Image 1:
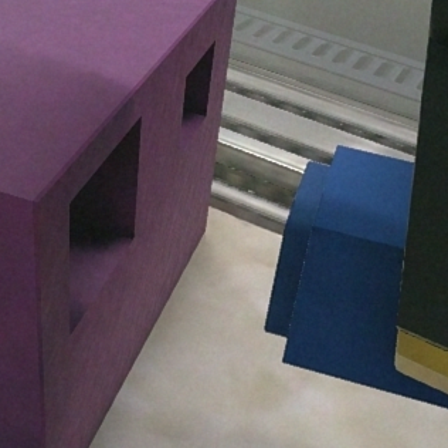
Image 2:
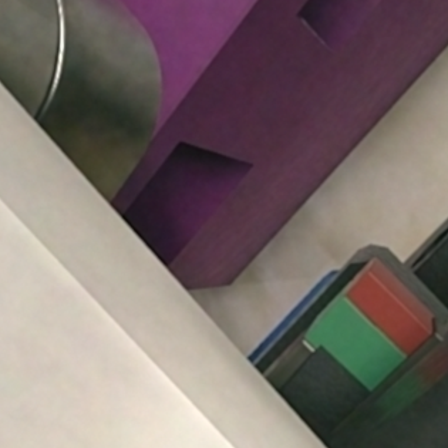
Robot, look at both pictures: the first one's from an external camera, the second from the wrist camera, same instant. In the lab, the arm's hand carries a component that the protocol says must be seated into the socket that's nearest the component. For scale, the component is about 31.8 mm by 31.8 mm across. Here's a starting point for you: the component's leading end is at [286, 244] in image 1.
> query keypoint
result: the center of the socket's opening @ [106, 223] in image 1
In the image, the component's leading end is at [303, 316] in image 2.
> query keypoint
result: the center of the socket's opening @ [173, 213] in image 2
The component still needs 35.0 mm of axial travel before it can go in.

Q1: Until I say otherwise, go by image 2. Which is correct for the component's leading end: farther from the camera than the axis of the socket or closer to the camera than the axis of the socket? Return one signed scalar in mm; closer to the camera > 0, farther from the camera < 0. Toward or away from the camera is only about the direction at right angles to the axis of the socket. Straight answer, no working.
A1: 4.2
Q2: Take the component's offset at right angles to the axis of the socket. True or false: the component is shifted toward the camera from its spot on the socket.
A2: True
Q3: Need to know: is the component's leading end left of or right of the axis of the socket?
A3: right
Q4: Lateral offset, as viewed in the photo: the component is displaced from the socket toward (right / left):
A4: Right
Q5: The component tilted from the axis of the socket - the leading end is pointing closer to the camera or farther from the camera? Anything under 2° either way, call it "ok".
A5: ok
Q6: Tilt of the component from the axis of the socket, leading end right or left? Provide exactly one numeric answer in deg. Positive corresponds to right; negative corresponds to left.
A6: -1
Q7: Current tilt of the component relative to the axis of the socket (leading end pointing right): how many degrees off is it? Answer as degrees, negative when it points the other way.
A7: -1
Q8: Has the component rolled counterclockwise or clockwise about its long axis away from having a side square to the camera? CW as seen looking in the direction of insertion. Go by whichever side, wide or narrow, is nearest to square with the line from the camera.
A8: counterclockwise
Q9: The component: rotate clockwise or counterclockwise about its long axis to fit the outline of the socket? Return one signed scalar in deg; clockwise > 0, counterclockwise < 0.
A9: -4
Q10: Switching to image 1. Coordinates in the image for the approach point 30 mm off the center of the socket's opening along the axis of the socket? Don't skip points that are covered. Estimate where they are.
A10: [251, 266]
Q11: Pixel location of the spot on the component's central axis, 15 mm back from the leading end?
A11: [361, 263]
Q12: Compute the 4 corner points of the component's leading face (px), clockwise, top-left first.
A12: [309, 154], [287, 260], [261, 338], [284, 223]
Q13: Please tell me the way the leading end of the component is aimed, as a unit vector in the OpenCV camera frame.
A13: [-0.96, -0.24, 0.15]
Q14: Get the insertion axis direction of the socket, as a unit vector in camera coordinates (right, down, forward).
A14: [-0.95, -0.27, 0.17]
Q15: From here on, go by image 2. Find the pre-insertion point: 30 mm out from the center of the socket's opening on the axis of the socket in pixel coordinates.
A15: [269, 320]
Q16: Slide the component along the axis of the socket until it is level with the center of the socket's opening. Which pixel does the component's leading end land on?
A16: [188, 187]
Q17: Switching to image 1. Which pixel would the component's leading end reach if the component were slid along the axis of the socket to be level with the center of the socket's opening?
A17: [120, 196]
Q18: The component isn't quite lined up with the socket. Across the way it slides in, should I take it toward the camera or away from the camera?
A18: toward
